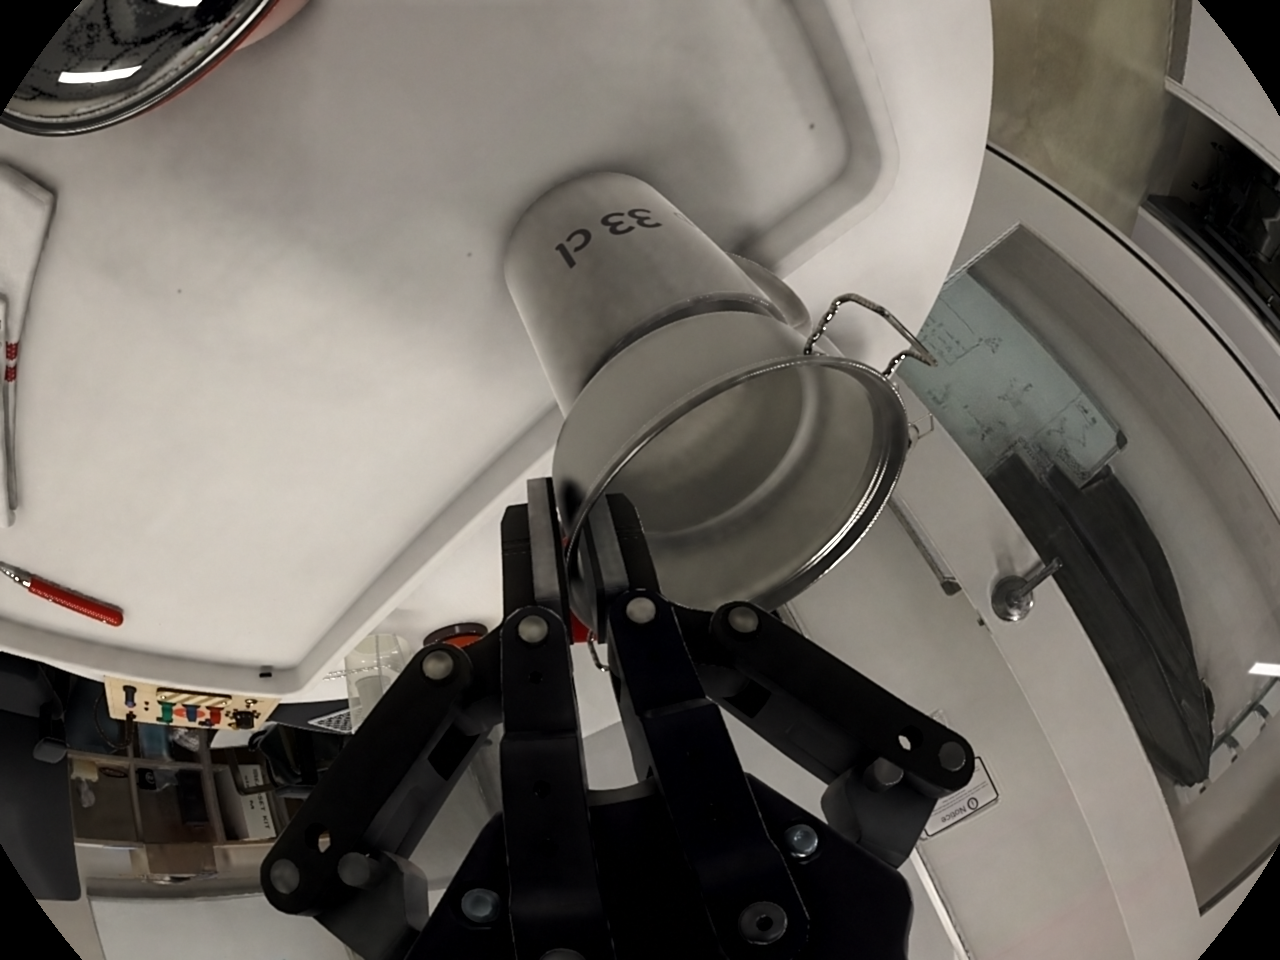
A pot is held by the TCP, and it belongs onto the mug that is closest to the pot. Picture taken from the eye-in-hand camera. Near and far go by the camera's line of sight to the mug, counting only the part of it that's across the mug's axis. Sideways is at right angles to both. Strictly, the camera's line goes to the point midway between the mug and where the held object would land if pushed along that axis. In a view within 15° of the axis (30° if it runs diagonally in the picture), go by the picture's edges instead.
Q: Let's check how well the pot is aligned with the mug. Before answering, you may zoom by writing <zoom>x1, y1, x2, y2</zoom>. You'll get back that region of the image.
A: <zoom>390, 140, 930, 680</zoom>
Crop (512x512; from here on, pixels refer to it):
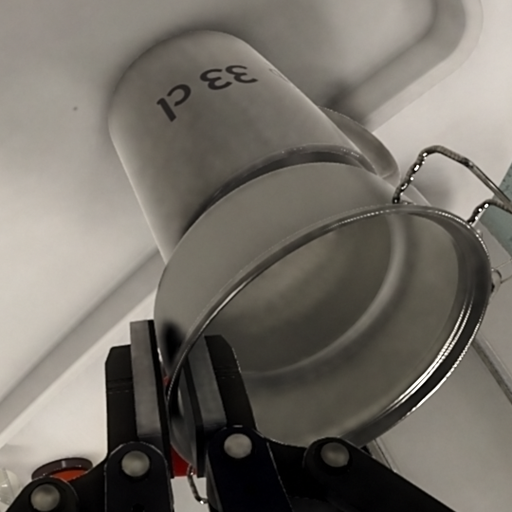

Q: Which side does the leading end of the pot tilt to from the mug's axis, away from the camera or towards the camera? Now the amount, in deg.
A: away, 11.6°

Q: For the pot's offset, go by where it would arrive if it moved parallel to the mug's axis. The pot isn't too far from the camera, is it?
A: No, it isn't.

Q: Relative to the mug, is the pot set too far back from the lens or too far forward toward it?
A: Too far forward toward the lens, 5.2 mm.

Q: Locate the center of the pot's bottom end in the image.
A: [288, 286]

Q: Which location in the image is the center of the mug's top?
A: [284, 242]

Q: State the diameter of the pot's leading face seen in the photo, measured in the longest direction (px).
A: 266 px

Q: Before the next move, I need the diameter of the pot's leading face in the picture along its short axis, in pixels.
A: 187 px

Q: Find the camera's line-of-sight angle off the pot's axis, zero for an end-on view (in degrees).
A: 47.0°

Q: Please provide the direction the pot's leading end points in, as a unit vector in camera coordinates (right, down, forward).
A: [-0.35, -0.65, 0.68]

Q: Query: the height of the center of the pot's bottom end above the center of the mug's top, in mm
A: 19.2 mm

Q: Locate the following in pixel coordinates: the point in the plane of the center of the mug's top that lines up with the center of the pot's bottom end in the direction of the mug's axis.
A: [263, 245]

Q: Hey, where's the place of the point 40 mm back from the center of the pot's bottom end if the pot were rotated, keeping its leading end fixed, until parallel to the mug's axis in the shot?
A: [351, 391]
